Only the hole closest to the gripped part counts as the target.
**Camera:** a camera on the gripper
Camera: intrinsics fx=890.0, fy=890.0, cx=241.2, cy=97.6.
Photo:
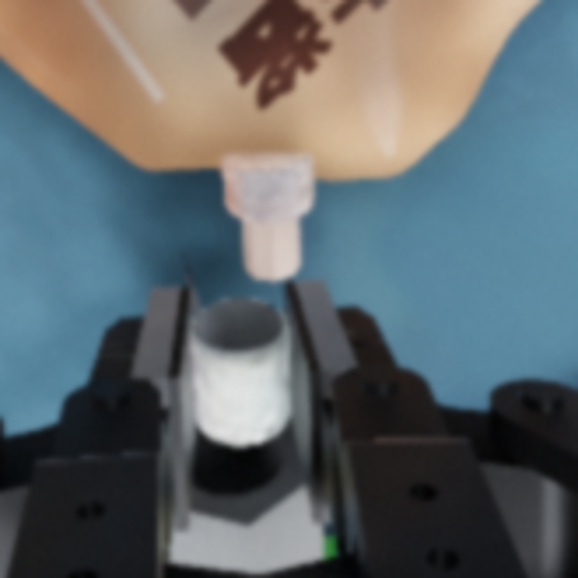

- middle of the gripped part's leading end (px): (242,415)
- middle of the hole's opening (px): (230,452)
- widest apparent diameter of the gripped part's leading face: 96 px
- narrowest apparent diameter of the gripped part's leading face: 69 px
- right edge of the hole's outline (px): (285,448)
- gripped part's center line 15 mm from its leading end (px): (239,344)
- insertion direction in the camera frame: [0.05, 0.93, 0.37]
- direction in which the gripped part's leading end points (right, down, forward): [0.03, 0.92, 0.40]
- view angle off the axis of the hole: 47°
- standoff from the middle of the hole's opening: 6.3 mm
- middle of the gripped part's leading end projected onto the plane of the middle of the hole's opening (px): (244,443)
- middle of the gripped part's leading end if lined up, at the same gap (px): (229,423)
